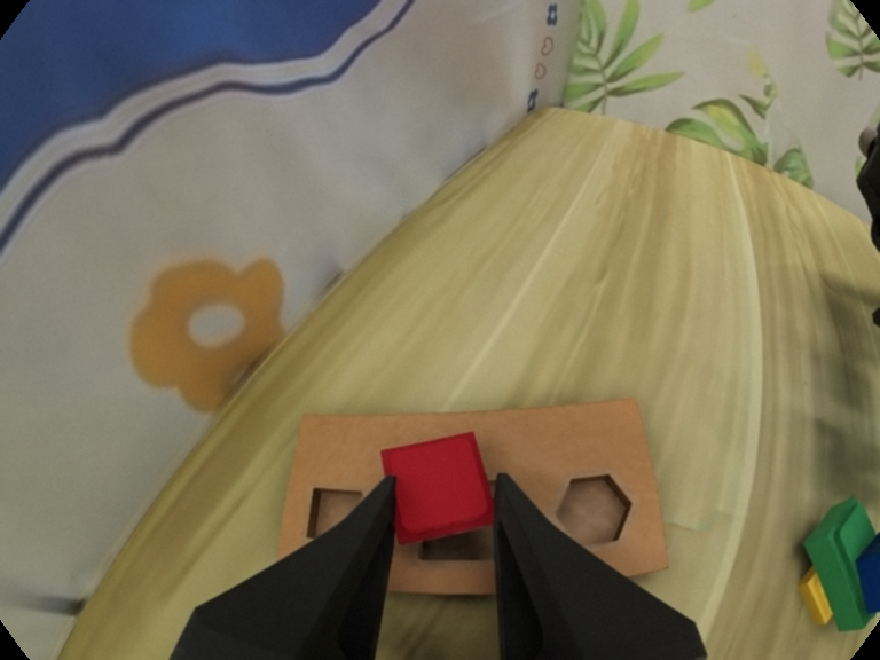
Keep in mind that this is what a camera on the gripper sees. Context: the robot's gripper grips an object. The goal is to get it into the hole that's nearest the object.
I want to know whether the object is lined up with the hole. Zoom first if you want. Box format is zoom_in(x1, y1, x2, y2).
zoom_in(360, 410, 540, 590)
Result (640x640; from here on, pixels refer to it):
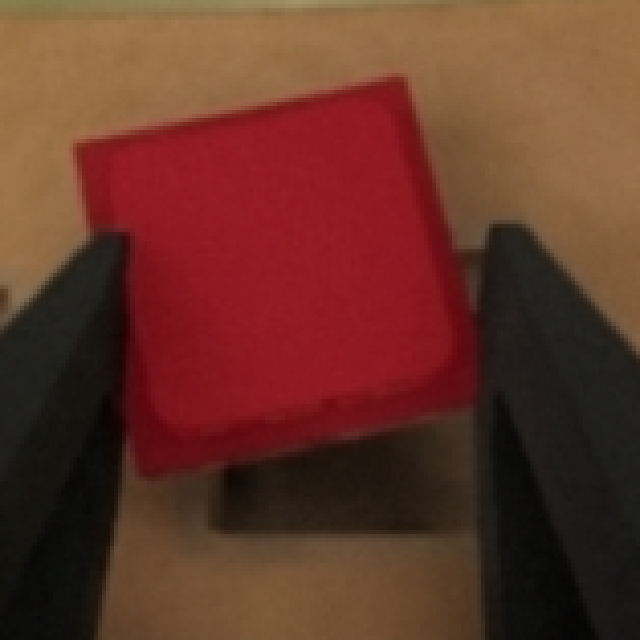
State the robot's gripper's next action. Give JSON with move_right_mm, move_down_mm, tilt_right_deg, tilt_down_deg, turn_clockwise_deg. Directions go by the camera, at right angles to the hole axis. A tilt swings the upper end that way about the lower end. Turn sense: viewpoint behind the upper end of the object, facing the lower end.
{"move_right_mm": 5.6, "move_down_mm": 6.0, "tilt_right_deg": -7, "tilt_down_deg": -3, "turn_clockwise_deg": 14}
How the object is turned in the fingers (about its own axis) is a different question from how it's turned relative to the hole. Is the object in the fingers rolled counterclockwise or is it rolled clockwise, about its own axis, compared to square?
Counterclockwise
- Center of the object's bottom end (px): (278, 290)
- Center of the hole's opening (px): (360, 391)
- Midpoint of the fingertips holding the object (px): (306, 278)
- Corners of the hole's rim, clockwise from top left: (219, 255), (504, 247), (513, 529), (206, 531)
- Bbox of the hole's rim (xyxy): [206, 247, 513, 531]
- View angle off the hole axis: 10 deg
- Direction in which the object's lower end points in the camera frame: [0.00, 0.59, 0.81]
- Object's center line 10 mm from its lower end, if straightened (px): (262, 263)
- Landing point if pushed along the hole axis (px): (309, 343)
